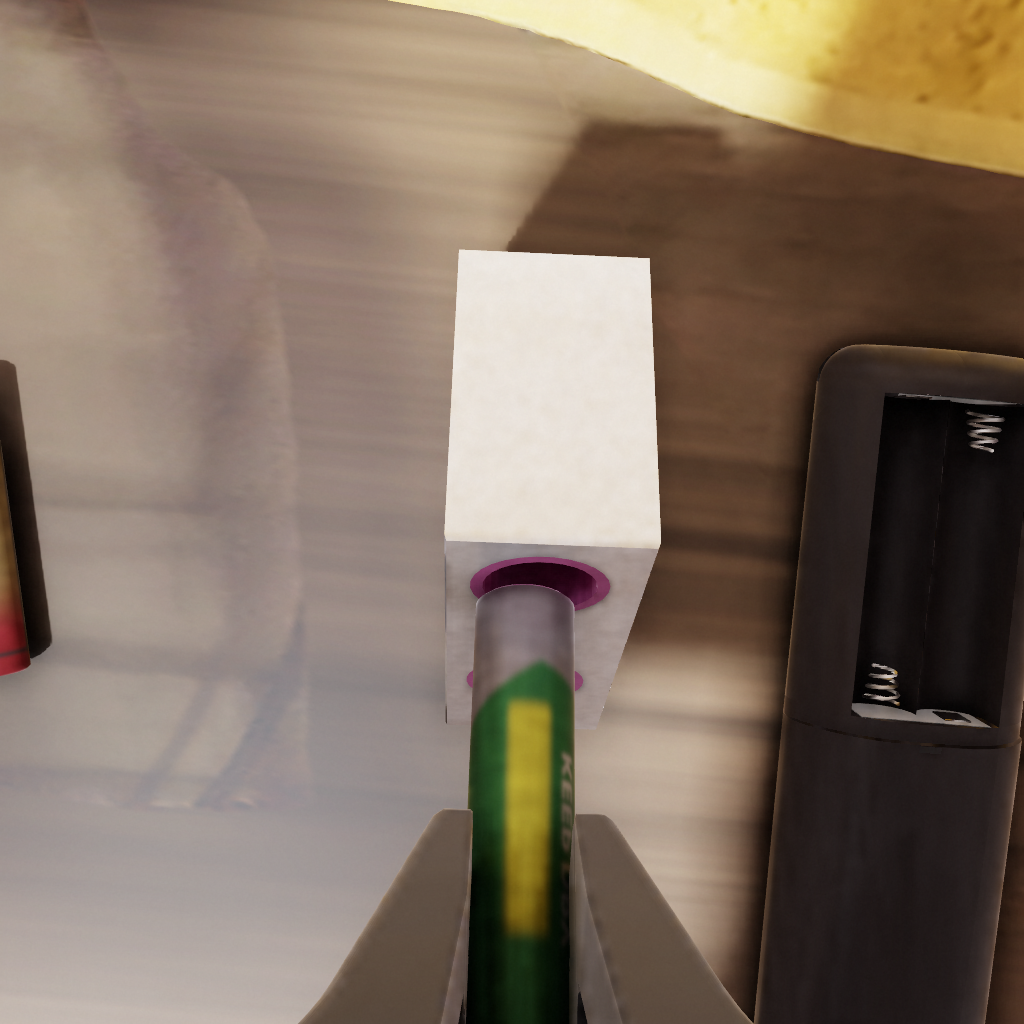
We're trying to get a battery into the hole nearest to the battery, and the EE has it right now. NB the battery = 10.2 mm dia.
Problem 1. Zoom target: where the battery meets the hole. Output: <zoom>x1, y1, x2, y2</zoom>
<zoom>280, 480, 780, 980</zoom>
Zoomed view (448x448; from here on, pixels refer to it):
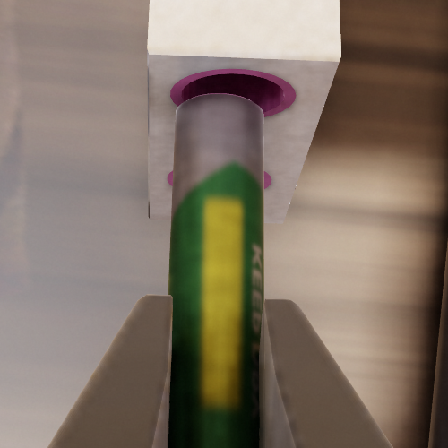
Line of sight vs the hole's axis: 66°
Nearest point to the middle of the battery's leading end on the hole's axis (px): [232, 102]
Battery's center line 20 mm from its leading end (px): [216, 277]
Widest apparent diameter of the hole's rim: 103 px
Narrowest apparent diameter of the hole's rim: 42 px
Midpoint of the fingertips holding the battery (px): [215, 343]
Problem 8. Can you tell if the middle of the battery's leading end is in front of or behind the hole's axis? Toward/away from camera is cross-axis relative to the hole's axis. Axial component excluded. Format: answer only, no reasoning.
Behind
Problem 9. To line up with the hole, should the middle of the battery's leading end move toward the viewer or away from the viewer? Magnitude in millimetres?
2.3 mm toward
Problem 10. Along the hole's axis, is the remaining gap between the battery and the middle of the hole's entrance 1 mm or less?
Yes
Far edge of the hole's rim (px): [232, 116]
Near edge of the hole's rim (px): [233, 73]
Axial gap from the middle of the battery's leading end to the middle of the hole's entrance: 0.8 mm
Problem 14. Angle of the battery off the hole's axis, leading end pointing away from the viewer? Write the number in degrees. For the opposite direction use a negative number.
2
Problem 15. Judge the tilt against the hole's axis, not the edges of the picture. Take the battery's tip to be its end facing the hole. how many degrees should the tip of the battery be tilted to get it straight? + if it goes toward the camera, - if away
+2°
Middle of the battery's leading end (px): [219, 109]
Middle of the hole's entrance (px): [232, 95]
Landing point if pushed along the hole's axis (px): [219, 103]
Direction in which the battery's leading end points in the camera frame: [0.02, -0.87, 0.50]
